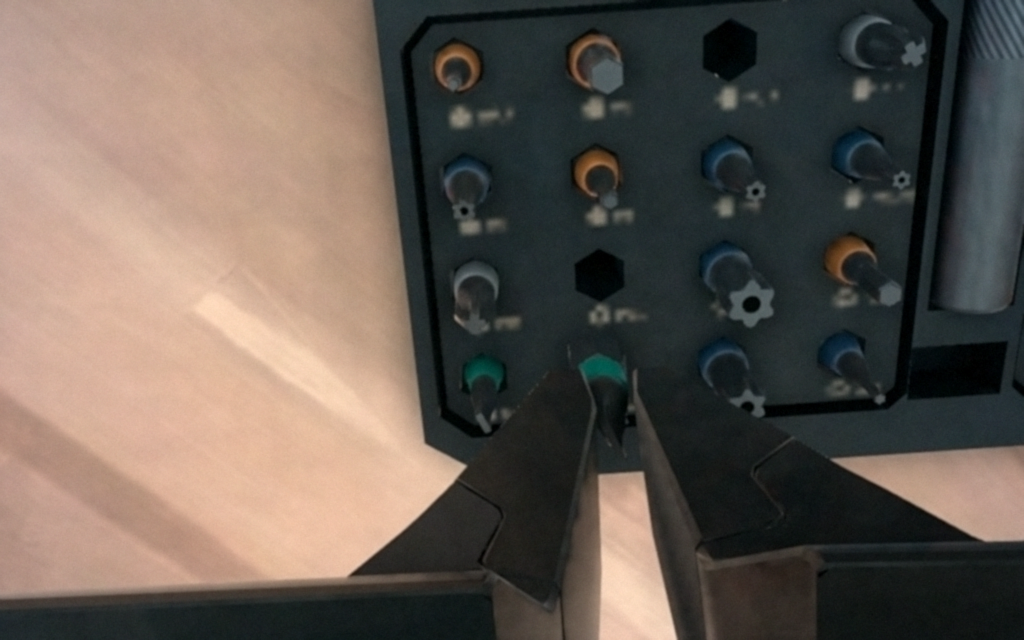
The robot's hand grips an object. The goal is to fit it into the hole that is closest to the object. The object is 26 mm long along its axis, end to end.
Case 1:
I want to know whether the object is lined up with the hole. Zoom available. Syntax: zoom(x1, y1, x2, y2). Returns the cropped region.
zoom(380, 200, 740, 560)
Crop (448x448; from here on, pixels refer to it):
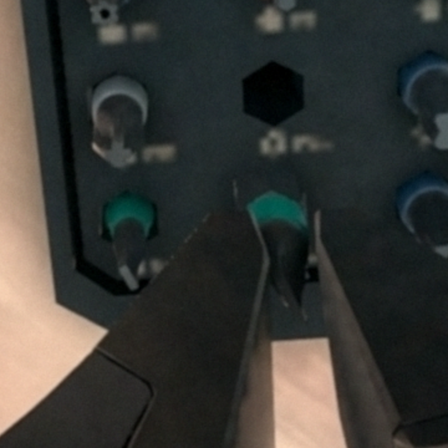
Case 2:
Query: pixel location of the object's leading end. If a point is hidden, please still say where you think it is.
(264, 190)
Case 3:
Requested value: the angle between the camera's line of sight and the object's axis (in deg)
22°
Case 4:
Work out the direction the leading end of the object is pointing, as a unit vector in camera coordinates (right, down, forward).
[0.00, -0.33, 0.95]
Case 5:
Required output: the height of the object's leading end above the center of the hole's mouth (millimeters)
13 mm
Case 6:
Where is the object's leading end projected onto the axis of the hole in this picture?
(287, 137)
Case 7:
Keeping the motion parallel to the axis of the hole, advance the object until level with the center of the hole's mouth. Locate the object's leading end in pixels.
(252, 142)
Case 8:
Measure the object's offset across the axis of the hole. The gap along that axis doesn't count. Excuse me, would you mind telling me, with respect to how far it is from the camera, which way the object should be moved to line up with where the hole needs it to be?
Nearer the camera
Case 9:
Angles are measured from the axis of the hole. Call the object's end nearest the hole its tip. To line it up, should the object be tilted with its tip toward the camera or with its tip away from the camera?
Tilt it 4° with its tip toward the camera.
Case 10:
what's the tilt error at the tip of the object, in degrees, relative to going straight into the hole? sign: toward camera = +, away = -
-4°
